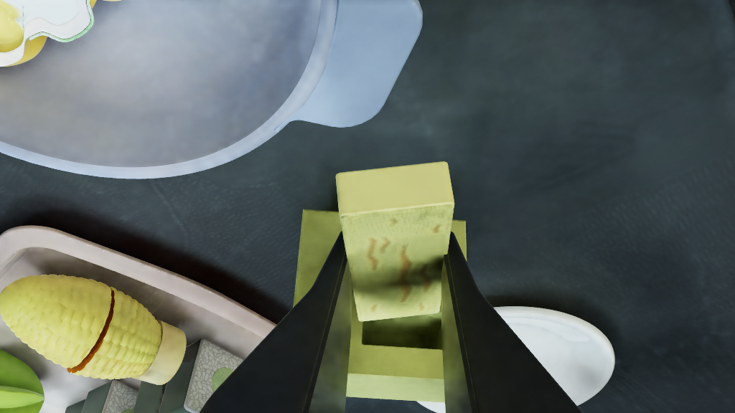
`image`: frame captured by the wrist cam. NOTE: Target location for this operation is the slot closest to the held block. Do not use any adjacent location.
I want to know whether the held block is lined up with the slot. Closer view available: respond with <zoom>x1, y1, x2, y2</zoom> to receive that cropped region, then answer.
<zoom>220, 40, 540, 360</zoom>
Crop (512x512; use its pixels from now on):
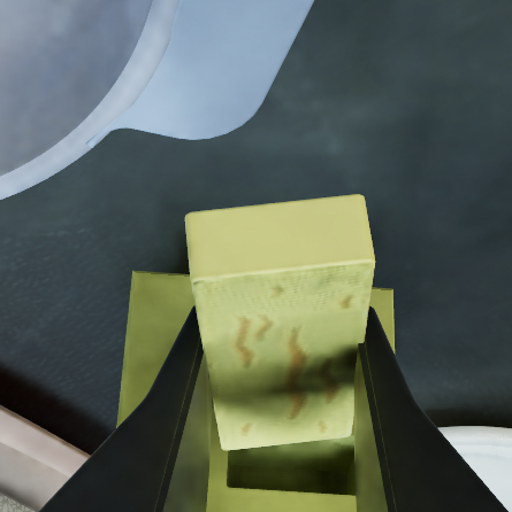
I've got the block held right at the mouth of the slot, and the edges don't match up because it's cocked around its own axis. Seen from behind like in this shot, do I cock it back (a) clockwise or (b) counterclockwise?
a
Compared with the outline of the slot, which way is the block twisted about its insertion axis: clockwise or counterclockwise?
It's twisted counterclockwise.
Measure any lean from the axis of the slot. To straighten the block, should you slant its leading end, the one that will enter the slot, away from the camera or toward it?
toward
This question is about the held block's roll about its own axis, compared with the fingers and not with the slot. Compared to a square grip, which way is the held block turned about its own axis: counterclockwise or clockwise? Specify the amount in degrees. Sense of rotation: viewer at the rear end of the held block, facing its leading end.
8° counterclockwise
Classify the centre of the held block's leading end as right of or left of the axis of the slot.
Left
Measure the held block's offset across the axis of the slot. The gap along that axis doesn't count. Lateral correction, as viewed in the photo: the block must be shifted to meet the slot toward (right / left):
Right
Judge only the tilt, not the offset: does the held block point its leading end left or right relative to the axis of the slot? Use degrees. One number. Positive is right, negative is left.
5
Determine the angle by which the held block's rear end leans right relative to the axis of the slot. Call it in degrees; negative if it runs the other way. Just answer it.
-5
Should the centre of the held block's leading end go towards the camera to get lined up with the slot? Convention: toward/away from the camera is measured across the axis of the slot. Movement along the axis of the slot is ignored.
Yes
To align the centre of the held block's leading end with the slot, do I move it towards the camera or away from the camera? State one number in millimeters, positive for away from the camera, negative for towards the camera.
-4.3
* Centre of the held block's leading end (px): (283, 418)
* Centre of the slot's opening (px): (295, 461)
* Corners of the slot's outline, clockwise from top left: (229, 427), (362, 436), (363, 496), (226, 487)
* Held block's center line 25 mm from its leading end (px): (282, 371)
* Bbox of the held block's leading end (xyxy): [216, 385, 351, 451]
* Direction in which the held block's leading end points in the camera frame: [0.04, 0.45, 0.89]
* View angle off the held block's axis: 19°
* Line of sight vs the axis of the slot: 22°
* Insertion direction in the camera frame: [-0.07, 0.51, 0.86]
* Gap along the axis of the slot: 9.1 mm
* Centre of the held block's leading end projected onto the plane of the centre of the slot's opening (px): (278, 436)
